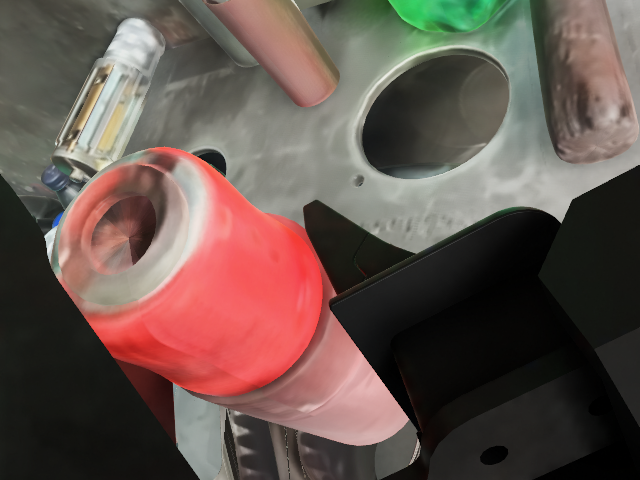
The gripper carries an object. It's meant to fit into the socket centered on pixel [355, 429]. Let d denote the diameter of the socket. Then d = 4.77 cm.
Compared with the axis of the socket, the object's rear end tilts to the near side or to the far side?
Near side

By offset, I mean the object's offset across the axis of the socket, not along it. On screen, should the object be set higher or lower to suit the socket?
lower

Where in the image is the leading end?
(360, 380)

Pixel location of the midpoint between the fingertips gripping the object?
(226, 271)

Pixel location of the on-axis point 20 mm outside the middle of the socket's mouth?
(329, 417)

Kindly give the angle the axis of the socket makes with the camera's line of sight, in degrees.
28°

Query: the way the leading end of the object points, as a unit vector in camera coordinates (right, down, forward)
[0.35, 0.39, 0.85]

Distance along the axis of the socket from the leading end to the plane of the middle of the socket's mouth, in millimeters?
5.6 mm

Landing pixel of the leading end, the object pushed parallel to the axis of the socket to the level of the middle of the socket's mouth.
(366, 383)

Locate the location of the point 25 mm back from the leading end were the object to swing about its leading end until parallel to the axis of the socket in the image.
(328, 360)
